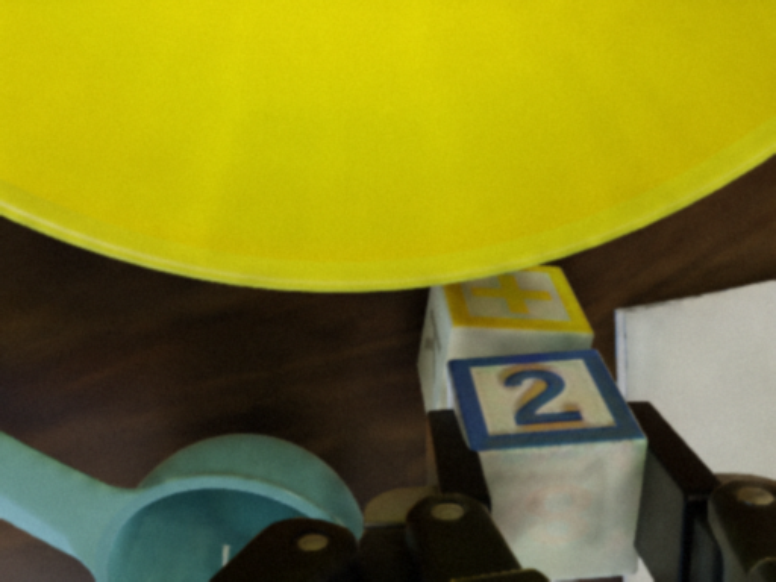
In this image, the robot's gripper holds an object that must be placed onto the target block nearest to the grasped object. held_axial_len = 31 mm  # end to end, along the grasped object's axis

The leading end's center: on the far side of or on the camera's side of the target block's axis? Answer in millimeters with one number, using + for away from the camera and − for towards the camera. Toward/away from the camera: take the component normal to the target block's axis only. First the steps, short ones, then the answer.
Leading end at (521, 416), target block at (510, 389)
Gap along the axis ≈ 6.3 mm
Pushed straight on, it lands at (515, 397)
Its miss has a component of 8.6 px away from the camera
Scale that way ≈ 3.78 px/mm
Offset = 8.6 / 3.78 = 2.3 mm
Answer: 2.3
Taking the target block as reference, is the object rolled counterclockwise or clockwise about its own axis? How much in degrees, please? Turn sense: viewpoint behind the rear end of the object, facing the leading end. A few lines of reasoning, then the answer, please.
Across its leading end, its midline runs from (447, 422) to (595, 409)
Matched to the target block, that would run from (448, 411) to (593, 420)
So it's rolled about 10° counterclockwise
Answer: counterclockwise, 10 degrees
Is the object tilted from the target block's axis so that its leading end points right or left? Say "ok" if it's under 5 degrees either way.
ok
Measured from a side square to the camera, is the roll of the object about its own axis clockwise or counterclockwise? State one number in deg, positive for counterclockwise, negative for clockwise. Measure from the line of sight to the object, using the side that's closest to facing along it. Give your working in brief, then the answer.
Across its leading end, its midline runs from (447, 422) to (595, 409)
Square to the camera, that would run from (451, 438) to (593, 393)
So it's rolled about 15° clockwise
Answer: -15
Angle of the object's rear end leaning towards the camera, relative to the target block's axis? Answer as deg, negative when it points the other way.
5
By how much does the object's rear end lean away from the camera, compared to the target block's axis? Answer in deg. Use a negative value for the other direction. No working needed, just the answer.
-5
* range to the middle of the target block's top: 18.5 cm
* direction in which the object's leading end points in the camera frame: [-0.05, -0.44, 0.90]
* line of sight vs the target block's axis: 39 degrees
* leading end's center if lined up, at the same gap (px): (517, 408)
